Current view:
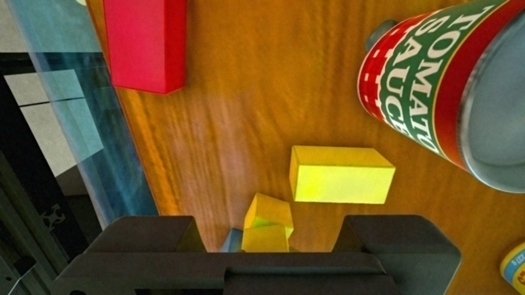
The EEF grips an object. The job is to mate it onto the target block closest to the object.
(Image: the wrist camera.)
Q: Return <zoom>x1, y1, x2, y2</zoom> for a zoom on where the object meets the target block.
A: <zoom>220, 195, 320, 295</zoom>
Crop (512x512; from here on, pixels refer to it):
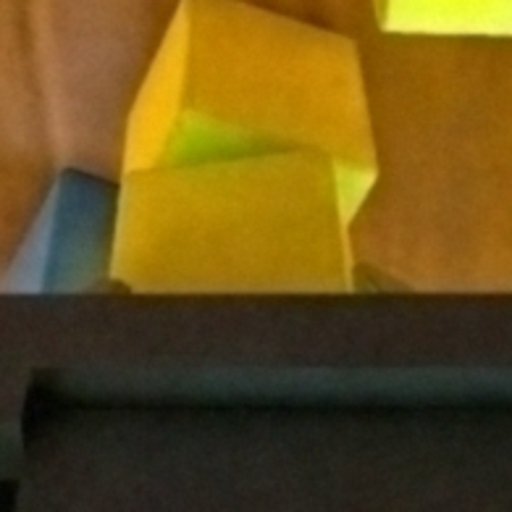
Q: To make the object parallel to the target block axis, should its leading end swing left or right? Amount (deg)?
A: Left, 1 degree
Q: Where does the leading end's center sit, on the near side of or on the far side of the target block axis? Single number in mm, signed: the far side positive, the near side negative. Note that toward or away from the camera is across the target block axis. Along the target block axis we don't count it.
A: 3
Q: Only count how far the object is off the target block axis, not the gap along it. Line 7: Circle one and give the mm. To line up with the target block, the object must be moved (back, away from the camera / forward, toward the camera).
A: Forward, toward the camera, 3 mm
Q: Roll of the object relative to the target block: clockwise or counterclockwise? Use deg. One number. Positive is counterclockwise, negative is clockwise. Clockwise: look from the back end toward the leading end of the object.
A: 31
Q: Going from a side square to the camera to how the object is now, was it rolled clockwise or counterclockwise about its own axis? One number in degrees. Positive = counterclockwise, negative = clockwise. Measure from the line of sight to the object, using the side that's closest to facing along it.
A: 9
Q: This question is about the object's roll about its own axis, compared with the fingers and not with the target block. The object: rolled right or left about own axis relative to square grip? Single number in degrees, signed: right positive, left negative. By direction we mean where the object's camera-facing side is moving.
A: -9
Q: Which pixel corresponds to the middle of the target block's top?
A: (243, 217)
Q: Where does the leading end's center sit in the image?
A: (245, 237)
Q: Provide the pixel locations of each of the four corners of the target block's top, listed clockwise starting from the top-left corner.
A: (181, 109), (383, 172), (299, 314), (109, 260)
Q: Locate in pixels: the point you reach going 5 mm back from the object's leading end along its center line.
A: (245, 266)
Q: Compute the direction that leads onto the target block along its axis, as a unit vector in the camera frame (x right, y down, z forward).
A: [0.01, -0.40, 0.92]
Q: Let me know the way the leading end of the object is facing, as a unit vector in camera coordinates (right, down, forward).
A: [0.02, -0.42, 0.91]
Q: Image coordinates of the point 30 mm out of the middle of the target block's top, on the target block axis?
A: (247, 420)
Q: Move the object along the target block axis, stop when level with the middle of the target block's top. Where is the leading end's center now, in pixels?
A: (244, 230)
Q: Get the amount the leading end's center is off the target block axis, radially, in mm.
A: 3 mm
